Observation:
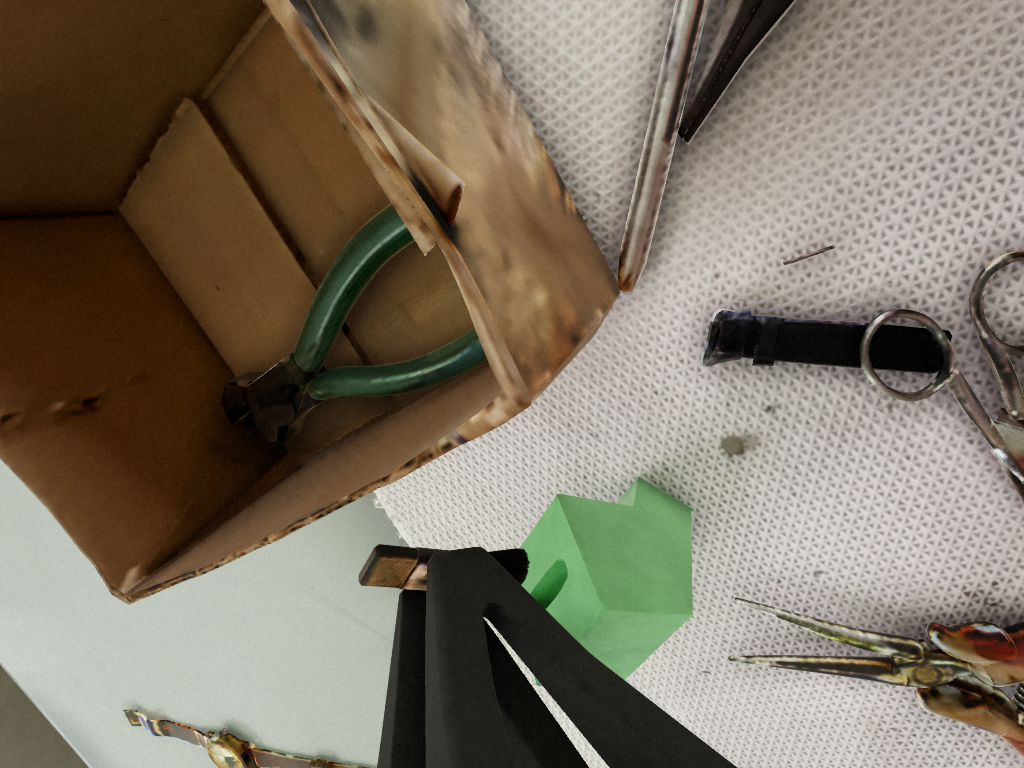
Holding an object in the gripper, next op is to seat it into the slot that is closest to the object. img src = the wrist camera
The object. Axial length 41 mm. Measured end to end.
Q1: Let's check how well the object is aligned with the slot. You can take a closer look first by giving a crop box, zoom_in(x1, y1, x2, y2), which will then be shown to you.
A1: zoom_in(320, 390, 680, 750)
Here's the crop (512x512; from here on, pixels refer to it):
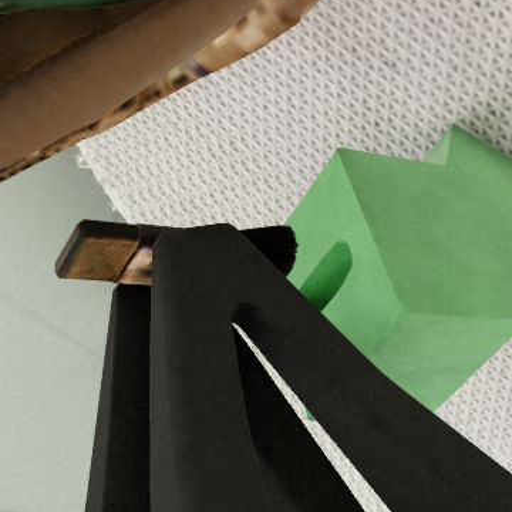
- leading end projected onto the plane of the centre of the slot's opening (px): [353, 272]
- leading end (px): [286, 266]
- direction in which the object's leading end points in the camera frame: [0.84, 0.25, 0.49]
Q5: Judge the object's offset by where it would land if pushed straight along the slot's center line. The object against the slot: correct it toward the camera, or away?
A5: away
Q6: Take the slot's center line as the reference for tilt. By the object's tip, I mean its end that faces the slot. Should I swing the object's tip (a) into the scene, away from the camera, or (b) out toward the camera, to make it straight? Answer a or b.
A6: b
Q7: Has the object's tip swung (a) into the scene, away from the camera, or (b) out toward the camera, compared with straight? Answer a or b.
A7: a
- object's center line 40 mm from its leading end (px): [72, 249]
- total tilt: 3.4 degrees
